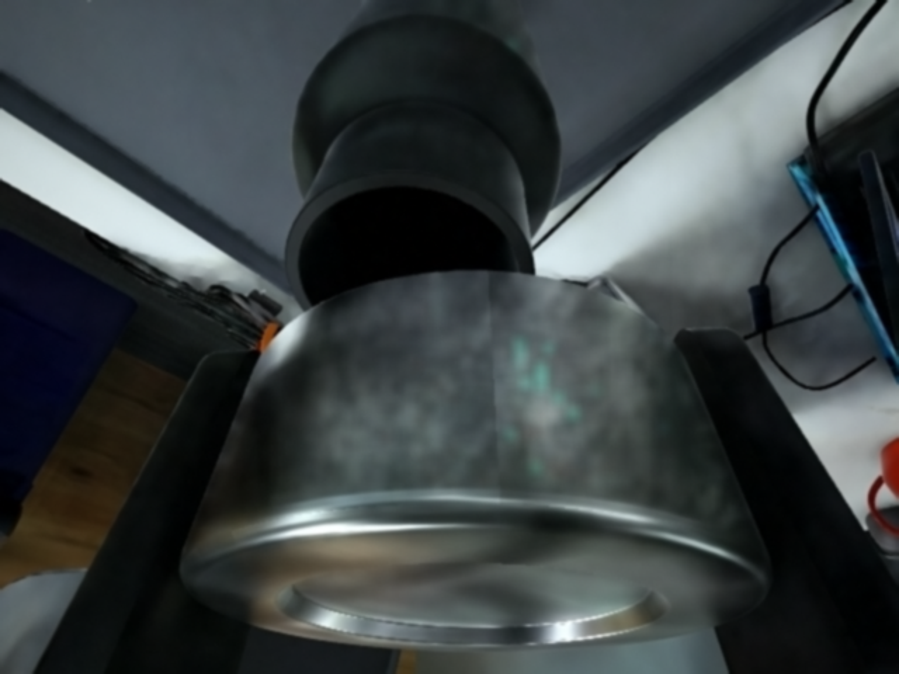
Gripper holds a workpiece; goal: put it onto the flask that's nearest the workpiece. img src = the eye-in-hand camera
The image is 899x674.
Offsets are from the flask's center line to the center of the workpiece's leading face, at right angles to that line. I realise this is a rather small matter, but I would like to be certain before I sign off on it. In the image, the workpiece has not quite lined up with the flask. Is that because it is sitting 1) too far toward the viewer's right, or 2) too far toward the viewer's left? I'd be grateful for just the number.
1

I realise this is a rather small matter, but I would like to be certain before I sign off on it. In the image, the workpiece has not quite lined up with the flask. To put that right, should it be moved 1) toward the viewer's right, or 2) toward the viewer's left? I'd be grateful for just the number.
2

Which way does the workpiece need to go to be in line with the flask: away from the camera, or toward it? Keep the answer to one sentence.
It needs to go away from the camera.
